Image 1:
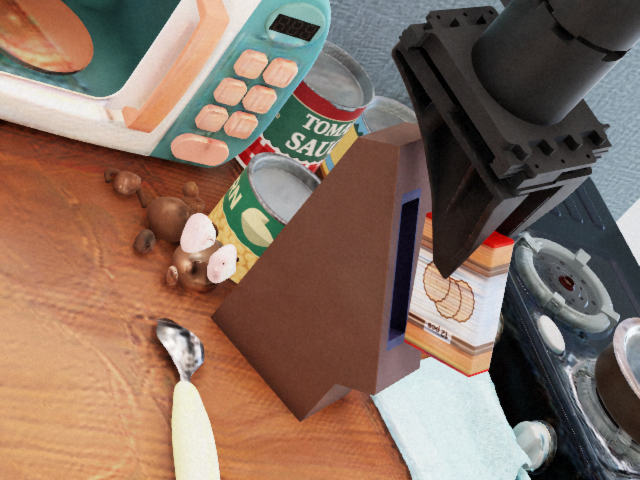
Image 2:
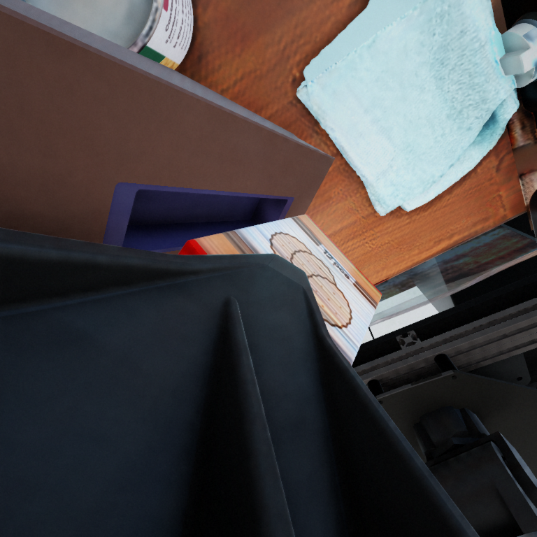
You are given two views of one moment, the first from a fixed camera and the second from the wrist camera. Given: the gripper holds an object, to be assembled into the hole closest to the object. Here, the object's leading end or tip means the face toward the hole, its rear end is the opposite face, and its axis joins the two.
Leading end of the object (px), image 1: (424, 275)
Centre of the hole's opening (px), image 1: (403, 269)
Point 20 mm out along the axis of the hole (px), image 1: (436, 278)
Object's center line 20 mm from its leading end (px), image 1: (451, 289)
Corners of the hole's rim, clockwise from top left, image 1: (402, 204), (419, 197), (405, 332), (388, 342)
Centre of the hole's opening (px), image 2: (226, 219)
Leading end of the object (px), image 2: (252, 238)
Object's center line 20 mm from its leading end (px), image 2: (290, 281)
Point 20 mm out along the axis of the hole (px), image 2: (267, 250)
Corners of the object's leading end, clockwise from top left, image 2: (186, 238), (306, 212), (283, 238), (156, 282)
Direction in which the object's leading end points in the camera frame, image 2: [-0.65, -0.74, 0.15]
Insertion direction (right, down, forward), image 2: [-0.74, -0.58, 0.34]
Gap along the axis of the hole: 12.6 mm
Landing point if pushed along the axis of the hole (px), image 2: (227, 219)
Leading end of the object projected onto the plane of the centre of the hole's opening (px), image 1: (403, 270)
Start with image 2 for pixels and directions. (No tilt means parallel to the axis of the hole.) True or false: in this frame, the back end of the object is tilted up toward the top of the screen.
False
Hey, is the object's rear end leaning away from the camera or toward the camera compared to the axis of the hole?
Away
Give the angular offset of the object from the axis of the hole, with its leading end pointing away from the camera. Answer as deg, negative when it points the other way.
-11
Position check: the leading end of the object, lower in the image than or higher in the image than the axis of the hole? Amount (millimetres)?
Higher, 0.2 mm
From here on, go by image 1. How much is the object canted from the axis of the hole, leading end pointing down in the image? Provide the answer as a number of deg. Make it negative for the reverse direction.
-10
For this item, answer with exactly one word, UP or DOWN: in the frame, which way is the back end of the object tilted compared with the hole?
DOWN
